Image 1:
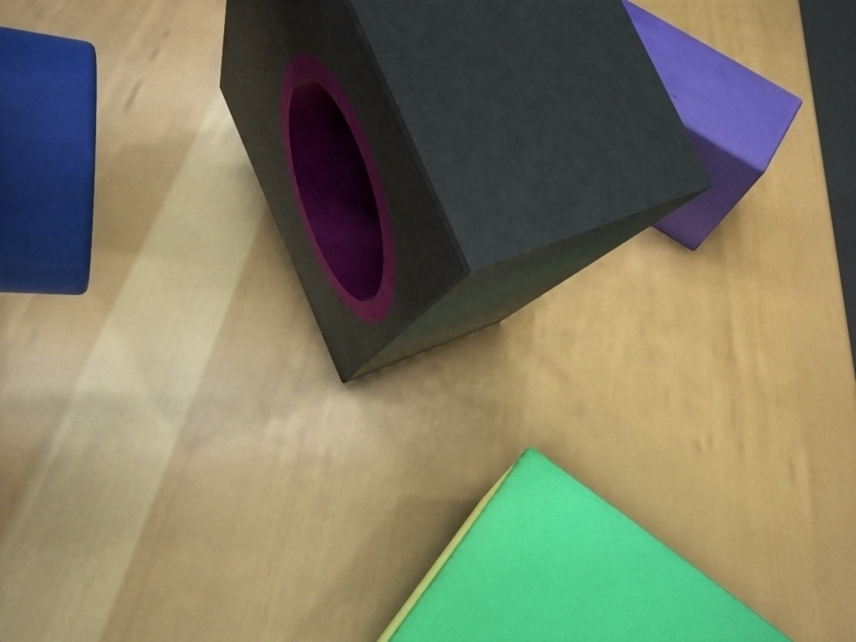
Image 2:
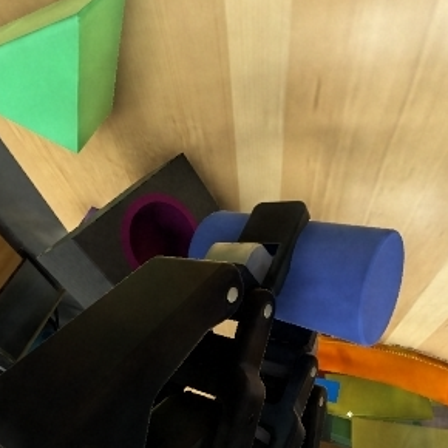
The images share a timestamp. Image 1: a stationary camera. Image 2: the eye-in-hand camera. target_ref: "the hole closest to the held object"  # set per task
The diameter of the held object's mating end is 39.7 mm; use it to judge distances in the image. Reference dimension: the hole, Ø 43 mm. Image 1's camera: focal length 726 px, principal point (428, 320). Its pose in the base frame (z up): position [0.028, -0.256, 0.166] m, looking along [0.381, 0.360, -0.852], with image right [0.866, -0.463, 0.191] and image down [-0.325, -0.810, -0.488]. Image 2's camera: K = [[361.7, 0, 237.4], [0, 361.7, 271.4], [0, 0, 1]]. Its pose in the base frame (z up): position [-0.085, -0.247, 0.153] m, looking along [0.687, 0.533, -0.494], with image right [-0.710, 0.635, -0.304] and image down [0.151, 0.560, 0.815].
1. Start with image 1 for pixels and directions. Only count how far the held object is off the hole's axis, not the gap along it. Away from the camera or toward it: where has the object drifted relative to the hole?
Toward it

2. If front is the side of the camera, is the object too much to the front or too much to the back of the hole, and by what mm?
Too much to the front, 4.7 mm.

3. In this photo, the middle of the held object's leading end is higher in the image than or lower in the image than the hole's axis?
higher

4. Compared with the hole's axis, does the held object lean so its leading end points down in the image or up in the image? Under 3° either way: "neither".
down

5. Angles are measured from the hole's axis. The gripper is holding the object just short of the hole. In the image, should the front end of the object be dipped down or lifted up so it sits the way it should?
up
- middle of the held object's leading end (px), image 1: (91, 172)
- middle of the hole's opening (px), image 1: (332, 195)
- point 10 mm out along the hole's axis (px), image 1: (283, 209)
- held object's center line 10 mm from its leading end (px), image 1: (20, 164)
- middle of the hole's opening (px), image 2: (165, 241)
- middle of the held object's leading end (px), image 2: (218, 254)
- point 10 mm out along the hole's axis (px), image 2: (176, 236)
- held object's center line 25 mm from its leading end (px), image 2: (262, 264)
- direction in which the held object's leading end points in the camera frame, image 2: [-0.77, -0.20, 0.61]
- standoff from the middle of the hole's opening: 39.8 mm
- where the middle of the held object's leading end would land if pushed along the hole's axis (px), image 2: (167, 268)
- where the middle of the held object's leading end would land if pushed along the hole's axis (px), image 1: (319, 118)

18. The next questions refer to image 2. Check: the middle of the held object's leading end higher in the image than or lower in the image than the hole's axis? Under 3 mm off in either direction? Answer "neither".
lower
